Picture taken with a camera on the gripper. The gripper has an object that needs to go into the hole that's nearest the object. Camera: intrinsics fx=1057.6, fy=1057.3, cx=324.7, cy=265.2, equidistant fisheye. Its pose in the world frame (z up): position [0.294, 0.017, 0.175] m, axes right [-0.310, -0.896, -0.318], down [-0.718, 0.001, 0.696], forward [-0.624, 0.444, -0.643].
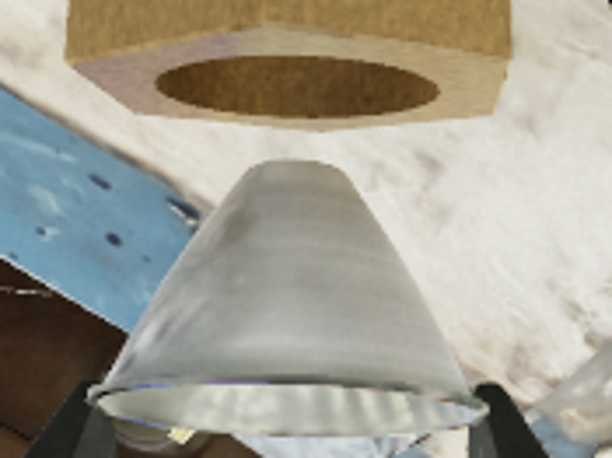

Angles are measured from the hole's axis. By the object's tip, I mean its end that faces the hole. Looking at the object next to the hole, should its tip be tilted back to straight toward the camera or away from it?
Its tip should be tilted back toward the camera.

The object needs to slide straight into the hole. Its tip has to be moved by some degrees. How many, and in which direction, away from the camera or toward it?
12 degrees, toward the camera.

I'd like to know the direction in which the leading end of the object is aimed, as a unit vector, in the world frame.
[0.51, 0.09, -0.85]

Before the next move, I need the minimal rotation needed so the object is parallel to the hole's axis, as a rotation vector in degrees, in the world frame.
[-4, -11, -4]

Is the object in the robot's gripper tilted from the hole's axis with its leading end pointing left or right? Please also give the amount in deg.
1° right

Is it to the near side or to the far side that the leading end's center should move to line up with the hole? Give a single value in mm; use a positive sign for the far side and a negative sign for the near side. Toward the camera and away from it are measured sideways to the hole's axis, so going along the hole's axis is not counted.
-2

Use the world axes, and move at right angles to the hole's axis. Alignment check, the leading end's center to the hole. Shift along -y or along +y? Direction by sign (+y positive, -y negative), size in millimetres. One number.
-1

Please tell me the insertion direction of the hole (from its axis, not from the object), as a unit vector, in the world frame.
[0.67, 0.00, -0.74]

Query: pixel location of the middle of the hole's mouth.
[297, 90]

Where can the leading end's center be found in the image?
[296, 177]

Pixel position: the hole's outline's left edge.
[155, 87]

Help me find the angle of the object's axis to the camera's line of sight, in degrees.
70

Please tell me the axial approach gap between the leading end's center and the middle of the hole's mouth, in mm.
11

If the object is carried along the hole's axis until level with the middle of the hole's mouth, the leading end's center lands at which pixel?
[298, 93]
